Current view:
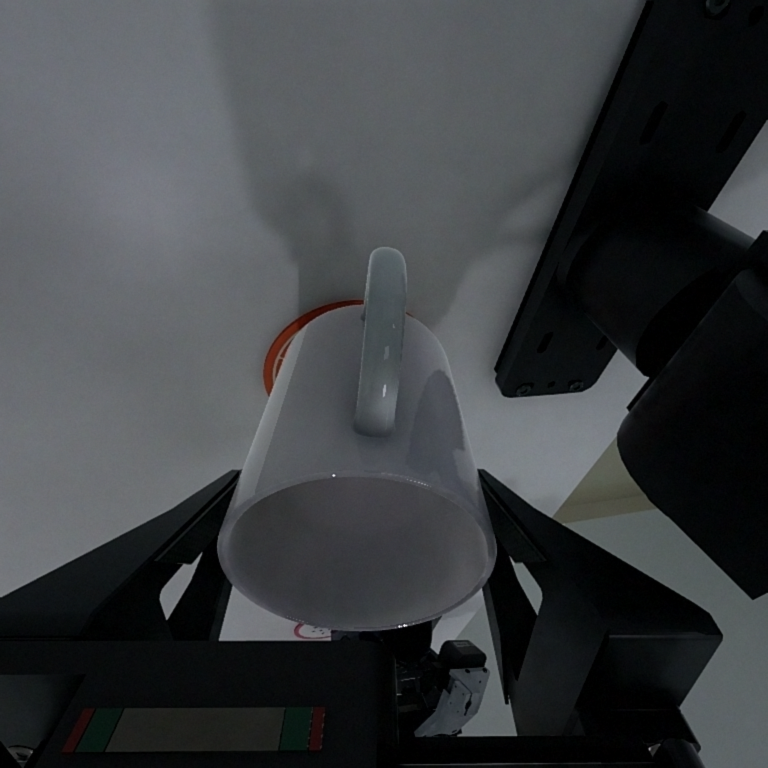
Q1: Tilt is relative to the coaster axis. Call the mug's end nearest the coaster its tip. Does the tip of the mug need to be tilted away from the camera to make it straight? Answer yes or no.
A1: no
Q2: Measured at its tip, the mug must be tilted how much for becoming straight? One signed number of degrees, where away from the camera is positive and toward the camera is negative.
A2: -11.4°
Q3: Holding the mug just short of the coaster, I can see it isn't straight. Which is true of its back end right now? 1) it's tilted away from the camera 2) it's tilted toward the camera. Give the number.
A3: 2
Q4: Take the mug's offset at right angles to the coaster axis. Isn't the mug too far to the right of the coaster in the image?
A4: Yes
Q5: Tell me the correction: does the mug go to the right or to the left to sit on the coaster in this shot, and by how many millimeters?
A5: To the left, 7.1 millimeters
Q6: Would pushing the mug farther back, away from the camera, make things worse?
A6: No
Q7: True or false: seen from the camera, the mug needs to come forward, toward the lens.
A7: False
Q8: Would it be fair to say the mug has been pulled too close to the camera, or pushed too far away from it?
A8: pulled
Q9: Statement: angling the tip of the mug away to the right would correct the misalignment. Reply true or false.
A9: false
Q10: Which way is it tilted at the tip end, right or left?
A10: right
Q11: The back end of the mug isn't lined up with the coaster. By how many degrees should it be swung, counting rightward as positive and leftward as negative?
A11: +10.5°
